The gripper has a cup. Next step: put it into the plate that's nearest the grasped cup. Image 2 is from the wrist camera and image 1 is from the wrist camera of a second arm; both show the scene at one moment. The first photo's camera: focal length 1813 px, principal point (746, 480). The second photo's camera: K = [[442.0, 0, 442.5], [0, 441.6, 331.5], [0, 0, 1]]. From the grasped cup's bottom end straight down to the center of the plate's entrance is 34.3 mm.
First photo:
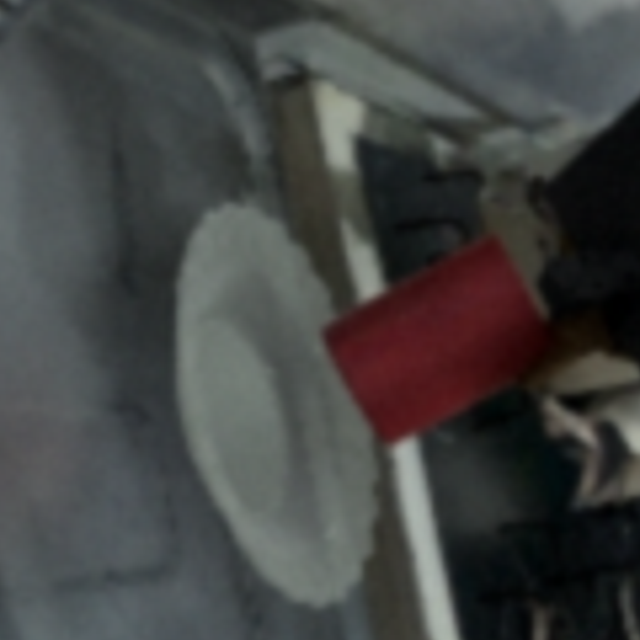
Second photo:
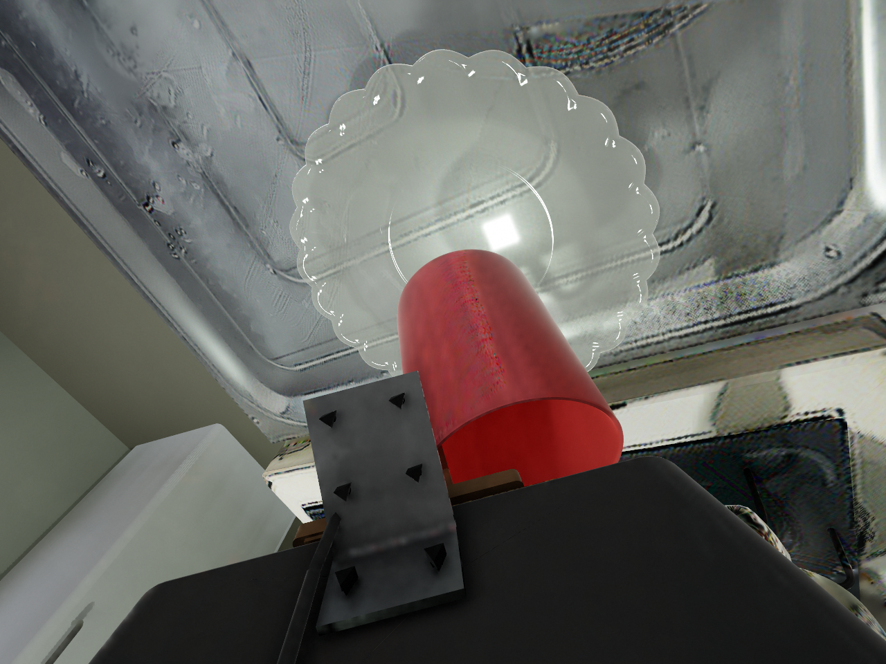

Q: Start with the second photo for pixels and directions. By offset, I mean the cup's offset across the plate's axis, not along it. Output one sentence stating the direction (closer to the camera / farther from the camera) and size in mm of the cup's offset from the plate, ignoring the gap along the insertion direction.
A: The cup is 7.0 mm farther from the camera.
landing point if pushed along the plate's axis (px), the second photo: (473, 279)
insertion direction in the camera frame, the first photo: [-0.96, 0.20, 0.18]
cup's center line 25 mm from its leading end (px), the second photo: (474, 335)
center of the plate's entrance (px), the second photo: (461, 264)
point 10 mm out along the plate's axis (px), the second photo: (458, 271)
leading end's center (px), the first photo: (354, 387)
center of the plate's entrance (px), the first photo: (287, 405)
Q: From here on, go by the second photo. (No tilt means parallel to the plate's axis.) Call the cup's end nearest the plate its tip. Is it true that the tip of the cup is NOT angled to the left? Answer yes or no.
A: no
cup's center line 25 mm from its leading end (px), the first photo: (395, 365)
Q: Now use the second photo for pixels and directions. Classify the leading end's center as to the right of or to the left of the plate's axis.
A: right
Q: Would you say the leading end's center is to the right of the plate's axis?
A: yes
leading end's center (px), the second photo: (464, 308)
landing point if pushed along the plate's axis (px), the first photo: (295, 400)
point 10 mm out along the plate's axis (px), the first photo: (304, 401)
